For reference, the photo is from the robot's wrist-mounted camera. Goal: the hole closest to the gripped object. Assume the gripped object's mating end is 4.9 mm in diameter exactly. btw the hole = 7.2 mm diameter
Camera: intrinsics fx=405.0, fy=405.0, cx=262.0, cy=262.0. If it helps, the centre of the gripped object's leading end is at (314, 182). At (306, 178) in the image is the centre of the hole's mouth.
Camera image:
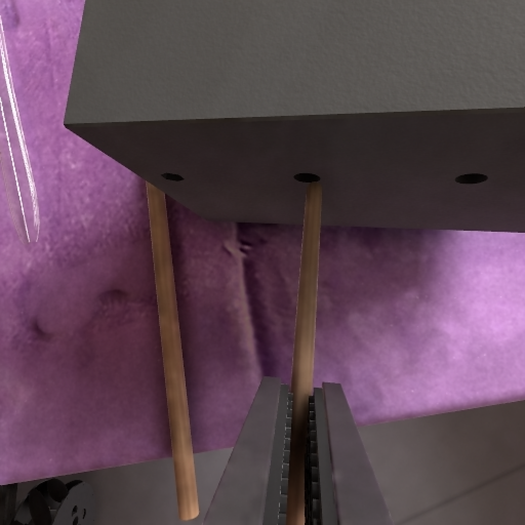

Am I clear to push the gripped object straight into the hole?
No. Move the gripped object 2 mm left and 2 mm away from the camera. Then push it straight in.
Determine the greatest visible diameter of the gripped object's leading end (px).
15 px
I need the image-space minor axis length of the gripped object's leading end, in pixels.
5 px
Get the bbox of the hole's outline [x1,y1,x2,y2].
[293, 173, 320, 182]
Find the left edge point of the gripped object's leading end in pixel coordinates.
(307, 182)
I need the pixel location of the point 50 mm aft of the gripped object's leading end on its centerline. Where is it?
(302, 377)
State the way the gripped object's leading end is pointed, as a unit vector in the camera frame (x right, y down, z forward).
[0.08, -0.99, 0.13]
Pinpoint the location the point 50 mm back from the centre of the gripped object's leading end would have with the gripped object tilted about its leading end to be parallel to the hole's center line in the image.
(297, 376)
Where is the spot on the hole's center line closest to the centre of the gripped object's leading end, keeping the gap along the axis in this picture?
(306, 184)
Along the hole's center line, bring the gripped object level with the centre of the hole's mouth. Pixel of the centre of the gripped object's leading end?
(315, 175)
